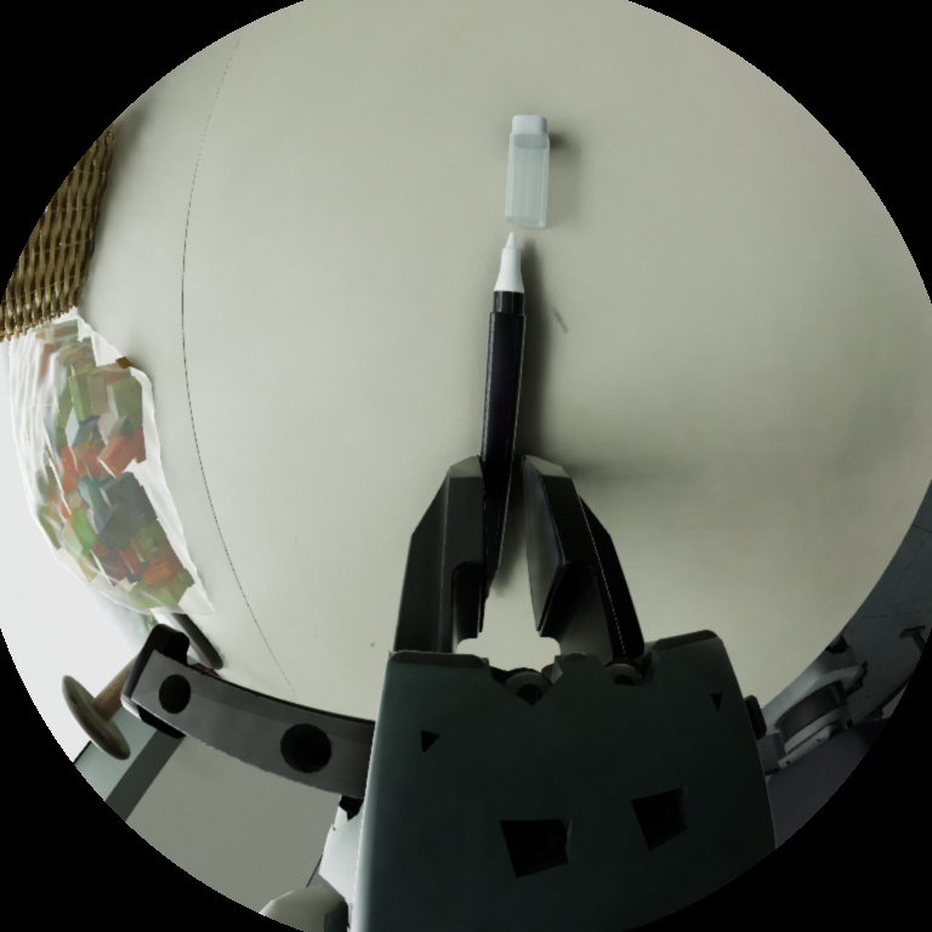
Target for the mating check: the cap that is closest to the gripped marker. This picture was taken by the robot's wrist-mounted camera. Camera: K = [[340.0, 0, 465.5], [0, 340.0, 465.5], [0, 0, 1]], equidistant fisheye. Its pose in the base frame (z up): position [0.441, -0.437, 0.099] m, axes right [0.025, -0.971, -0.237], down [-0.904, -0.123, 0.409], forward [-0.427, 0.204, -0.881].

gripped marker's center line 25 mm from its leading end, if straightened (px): (505, 319)
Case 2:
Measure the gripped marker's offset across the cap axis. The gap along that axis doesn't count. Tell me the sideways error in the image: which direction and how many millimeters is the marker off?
Left, 3 mm
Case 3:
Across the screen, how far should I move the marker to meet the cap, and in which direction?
3 mm to the right
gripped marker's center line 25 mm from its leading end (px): (507, 319)
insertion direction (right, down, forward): [0.06, -0.90, -0.44]
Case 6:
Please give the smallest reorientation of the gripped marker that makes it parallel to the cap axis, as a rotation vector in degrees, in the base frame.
[0, -1, -1]
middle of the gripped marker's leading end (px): (512, 232)
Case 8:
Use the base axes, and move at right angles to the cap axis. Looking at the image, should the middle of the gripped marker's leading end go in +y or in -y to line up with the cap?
-y
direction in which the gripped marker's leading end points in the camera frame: [0.05, -0.91, -0.42]
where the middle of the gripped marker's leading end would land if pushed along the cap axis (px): (513, 223)
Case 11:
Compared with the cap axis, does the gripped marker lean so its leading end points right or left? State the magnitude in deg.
1° left
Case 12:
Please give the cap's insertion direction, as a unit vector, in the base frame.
[1.00, -0.04, 0.01]
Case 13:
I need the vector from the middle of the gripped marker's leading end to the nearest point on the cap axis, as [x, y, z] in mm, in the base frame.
[-0.2, -3.5, 1.8]
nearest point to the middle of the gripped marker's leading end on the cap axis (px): (524, 231)
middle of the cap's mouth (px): (525, 222)
